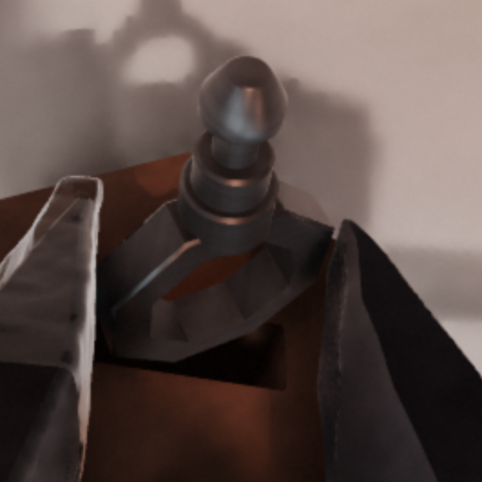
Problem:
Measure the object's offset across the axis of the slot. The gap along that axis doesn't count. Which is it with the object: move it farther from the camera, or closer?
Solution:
Move it farther from the camera, 2 mm.
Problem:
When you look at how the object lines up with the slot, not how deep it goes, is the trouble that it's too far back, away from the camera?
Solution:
No
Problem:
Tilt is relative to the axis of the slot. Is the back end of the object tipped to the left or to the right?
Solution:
left
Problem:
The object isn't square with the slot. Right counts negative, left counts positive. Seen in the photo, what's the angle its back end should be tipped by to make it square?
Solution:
-4°
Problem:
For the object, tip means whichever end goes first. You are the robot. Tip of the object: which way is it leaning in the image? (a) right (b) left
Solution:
a
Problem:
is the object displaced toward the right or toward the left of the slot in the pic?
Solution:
toward the right
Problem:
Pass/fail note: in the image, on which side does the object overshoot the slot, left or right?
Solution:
Right
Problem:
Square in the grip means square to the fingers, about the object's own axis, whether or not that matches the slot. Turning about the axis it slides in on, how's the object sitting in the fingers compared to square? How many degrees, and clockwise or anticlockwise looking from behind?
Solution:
26 degrees anticlockwise
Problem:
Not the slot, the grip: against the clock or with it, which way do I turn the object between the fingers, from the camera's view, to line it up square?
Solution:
with
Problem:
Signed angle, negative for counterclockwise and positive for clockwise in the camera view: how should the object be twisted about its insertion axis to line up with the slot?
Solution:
28°
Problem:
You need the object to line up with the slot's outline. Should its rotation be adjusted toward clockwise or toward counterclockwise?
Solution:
It should be adjusted toward clockwise.
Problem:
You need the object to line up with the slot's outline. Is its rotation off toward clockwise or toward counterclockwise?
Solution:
It's off toward counterclockwise.
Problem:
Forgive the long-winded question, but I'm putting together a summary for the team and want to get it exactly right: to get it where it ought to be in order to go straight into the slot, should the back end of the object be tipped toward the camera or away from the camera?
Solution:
Away
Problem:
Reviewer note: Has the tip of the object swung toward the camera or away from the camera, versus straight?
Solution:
The tip has swung 7° away from the camera.
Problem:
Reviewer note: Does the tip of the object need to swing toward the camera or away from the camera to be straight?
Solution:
The tip needs to swing 7° toward the camera.
